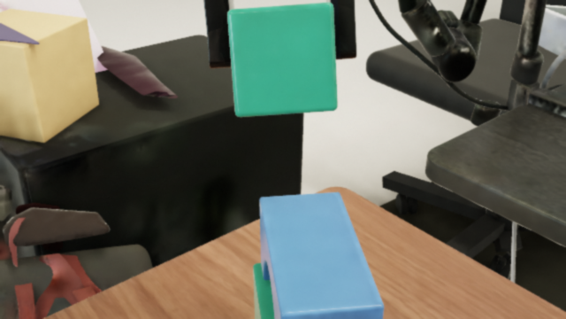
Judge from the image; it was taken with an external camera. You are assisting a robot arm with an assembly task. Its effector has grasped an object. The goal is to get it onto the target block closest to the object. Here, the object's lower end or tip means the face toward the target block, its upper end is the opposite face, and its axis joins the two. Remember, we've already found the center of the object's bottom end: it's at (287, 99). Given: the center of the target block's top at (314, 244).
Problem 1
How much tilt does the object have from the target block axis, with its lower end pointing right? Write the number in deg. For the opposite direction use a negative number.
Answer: 5
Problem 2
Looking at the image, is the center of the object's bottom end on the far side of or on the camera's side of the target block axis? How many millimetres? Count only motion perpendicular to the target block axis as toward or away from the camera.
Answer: 29.3 mm to the far side
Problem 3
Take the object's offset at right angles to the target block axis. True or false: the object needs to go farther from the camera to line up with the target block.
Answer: False
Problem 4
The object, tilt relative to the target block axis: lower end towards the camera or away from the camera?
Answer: towards
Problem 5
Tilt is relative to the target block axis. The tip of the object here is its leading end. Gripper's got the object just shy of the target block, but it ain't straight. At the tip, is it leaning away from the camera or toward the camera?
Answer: Toward
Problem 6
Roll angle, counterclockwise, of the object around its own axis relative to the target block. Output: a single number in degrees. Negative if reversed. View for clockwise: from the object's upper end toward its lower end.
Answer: -8
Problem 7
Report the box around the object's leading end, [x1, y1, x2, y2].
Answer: [234, 85, 338, 118]
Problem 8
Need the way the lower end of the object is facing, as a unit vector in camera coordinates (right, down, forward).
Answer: [0.07, 0.97, 0.23]
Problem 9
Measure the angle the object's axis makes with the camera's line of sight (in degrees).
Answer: 82
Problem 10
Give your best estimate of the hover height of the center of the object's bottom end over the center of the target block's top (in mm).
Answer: 35.7
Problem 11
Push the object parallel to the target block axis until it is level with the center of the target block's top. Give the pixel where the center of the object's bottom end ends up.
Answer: (286, 193)
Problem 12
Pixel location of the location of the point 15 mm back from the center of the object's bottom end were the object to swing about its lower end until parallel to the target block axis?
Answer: (287, 55)
